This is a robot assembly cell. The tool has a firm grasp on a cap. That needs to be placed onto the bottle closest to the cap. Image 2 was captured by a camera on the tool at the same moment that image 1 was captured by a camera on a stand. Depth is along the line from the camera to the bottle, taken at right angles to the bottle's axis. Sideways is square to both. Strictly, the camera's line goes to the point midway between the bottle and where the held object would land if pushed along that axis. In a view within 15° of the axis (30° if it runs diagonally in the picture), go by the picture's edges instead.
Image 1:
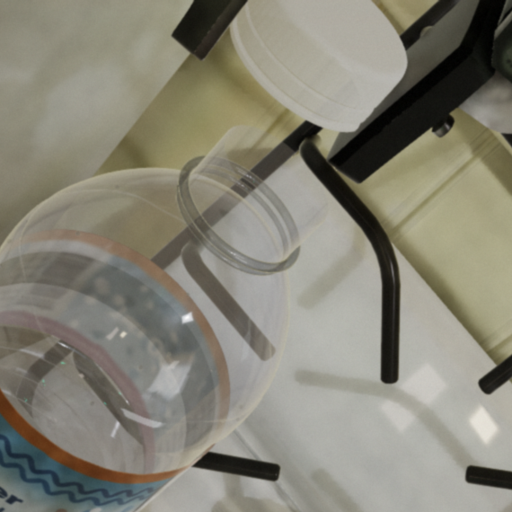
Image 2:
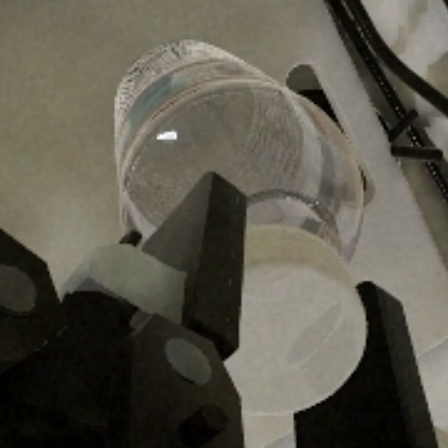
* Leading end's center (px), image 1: [302, 68]
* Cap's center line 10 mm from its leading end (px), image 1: [336, 25]
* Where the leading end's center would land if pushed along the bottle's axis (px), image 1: [200, 182]
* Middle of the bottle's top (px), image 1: [244, 210]
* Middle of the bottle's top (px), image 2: [275, 256]
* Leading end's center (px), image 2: [265, 305]
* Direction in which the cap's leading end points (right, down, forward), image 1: [-0.61, 0.56, 0.56]
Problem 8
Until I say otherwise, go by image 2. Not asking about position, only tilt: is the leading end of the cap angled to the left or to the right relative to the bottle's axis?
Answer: Right
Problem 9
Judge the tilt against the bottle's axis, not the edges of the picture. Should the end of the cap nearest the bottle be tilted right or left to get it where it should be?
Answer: left
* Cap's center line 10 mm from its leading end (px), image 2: [273, 336]
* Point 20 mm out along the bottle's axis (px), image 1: [309, 142]
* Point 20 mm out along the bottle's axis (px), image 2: [301, 297]
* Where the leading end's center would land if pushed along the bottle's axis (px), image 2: [232, 239]
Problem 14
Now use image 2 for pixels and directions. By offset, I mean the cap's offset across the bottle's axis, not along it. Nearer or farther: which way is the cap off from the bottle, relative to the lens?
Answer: Nearer
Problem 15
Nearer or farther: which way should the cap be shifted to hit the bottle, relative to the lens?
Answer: Farther
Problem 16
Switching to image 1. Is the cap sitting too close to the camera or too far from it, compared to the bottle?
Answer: Too close
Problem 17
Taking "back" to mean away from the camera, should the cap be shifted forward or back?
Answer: back
